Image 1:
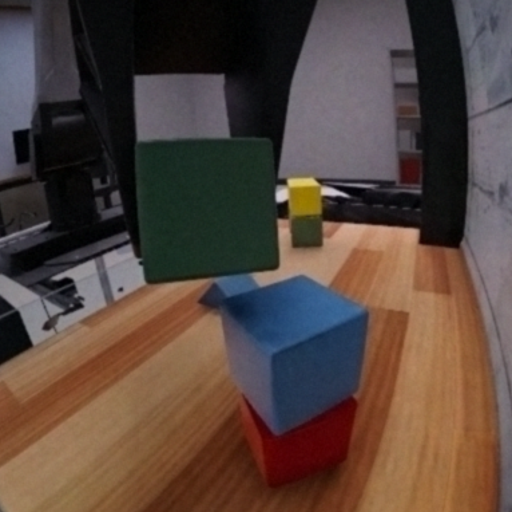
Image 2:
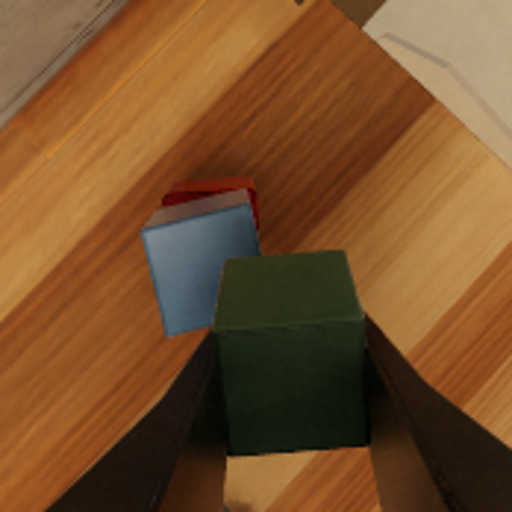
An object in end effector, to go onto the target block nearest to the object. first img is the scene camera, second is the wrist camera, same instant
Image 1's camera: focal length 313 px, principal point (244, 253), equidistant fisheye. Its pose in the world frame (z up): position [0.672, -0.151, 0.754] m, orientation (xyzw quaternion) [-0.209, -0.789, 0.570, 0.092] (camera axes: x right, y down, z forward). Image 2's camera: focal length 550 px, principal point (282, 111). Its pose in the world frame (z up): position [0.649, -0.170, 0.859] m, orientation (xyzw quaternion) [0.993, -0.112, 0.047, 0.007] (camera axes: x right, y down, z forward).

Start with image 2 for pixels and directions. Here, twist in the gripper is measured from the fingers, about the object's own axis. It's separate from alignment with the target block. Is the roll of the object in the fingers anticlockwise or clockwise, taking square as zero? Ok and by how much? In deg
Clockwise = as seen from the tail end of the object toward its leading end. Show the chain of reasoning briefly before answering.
Across its leading end, its midline runs from (229, 311) to (349, 301)
Square in the fingers, that would run from (229, 310) to (349, 302)
So it's rolled about 1° anticlockwise
Final answer: Anticlockwise, 1°

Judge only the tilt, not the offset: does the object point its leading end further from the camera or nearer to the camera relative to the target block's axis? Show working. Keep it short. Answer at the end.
If it were straight, the object would be seen about 21° from end-on
It's seen about 32° from end-on
Its tail end leans 32 - 21 = 11° further from the camera, so its leading end points nearer to the camera
Final answer: Nearer

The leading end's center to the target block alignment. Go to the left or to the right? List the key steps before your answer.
Leading end at (289, 306), target block at (207, 270)
Gap along the axis ≈ 11.4 mm
Pushed straight on, it lands at (284, 291)
Its miss has a component of 74.6 px to the right
Scale that way ≈ 3.83 px/mm
Offset = 74.6 / 3.83 = 19.5 mm
Final answer: Left

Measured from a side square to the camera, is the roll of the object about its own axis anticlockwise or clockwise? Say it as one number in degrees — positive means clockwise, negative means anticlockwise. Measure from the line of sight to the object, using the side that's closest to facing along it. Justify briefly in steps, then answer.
Across its leading end, its midline runs from (229, 311) to (349, 301)
Square to the camera, that would run from (229, 309) to (349, 303)
So it's rolled about 2° anticlockwise
Final answer: -2

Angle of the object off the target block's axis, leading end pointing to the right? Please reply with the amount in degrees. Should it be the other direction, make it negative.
+5

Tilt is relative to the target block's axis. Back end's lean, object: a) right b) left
b

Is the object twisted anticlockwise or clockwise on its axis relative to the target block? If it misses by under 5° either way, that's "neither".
Clockwise

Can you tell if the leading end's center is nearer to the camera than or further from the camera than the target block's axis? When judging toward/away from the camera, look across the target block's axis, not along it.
Further

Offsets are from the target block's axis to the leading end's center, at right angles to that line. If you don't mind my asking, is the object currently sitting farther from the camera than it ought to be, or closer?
farther
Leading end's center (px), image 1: (204, 269)
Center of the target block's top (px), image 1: (290, 304)
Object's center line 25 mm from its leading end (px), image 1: (196, 168)
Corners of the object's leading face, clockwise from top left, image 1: (146, 267), (243, 257), (282, 270), (144, 286)
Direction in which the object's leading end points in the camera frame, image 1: [0.07, 0.99, 0.11]
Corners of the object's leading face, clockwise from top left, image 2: (223, 256), (345, 246), (352, 353), (235, 363)
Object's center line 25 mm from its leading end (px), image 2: (293, 377)
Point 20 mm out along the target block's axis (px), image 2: (204, 296)
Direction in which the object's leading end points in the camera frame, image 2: [-0.02, -0.22, 0.98]
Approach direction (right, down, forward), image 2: [-0.10, 0.00, 1.00]
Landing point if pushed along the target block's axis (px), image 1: (210, 309)

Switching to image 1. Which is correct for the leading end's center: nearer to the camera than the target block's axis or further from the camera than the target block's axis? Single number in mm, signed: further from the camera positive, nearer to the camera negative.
+1.9

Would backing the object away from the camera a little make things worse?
Yes
